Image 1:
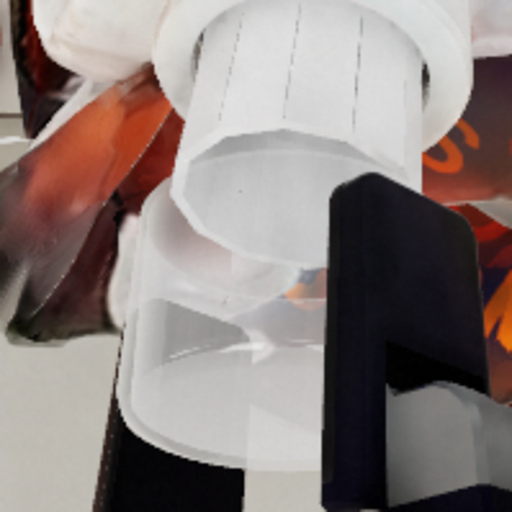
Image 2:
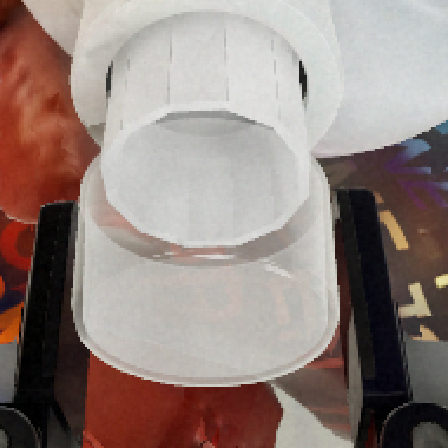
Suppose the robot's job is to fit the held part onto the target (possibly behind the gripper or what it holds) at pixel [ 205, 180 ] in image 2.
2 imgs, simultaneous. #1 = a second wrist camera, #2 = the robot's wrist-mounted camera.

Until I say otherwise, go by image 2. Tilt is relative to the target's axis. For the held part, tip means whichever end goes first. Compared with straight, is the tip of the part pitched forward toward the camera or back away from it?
The tip is pitched forward toward the camera.
